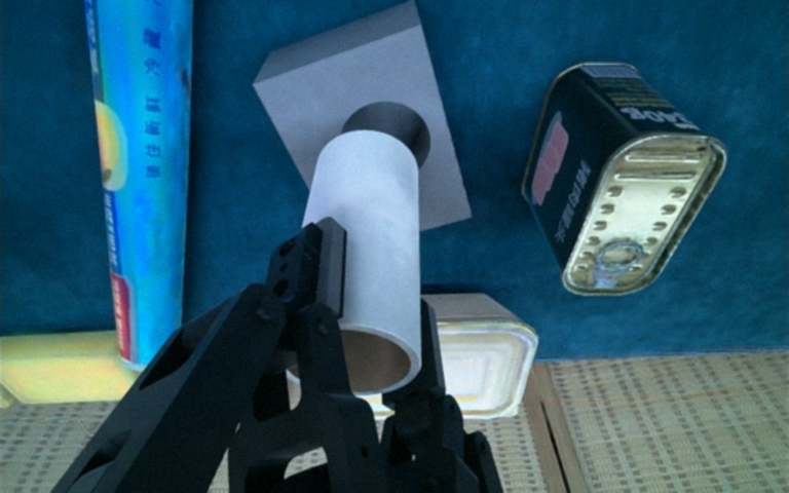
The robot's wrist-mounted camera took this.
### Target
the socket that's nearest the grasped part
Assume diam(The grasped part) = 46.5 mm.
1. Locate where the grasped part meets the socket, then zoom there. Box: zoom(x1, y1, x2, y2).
zoom(150, 0, 560, 410)
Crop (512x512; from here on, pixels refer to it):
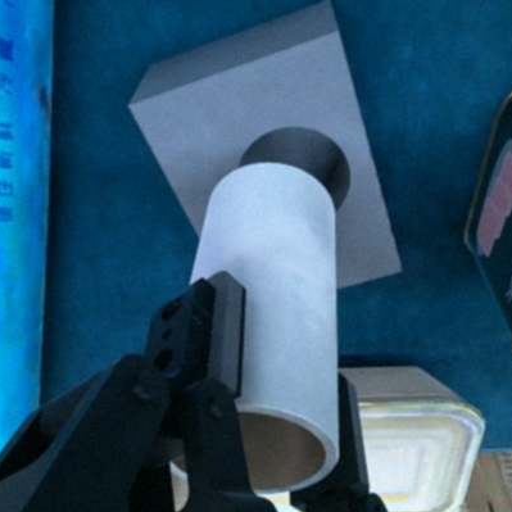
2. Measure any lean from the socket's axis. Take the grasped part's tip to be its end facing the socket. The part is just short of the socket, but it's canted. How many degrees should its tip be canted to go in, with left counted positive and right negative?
+3°
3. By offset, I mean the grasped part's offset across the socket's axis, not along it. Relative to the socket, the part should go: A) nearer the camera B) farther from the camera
B
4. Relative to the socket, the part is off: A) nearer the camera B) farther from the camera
A
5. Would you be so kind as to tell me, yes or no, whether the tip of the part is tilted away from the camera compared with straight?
No
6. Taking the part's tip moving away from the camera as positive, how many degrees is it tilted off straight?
-7°
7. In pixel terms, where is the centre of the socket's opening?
(293, 181)
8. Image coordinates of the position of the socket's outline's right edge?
(350, 181)
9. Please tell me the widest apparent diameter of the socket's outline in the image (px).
114 px
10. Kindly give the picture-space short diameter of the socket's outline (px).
102 px
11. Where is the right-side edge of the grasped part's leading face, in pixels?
(334, 219)
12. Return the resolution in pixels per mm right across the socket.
2.4
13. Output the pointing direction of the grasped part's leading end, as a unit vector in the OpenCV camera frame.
[0.03, -0.73, 0.68]
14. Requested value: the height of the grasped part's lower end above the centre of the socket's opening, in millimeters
33 mm
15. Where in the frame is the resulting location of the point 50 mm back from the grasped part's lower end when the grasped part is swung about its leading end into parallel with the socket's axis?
(269, 304)
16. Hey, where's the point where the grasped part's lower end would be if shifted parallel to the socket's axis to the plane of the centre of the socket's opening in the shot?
(272, 175)
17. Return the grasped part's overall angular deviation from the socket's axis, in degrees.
7 degrees
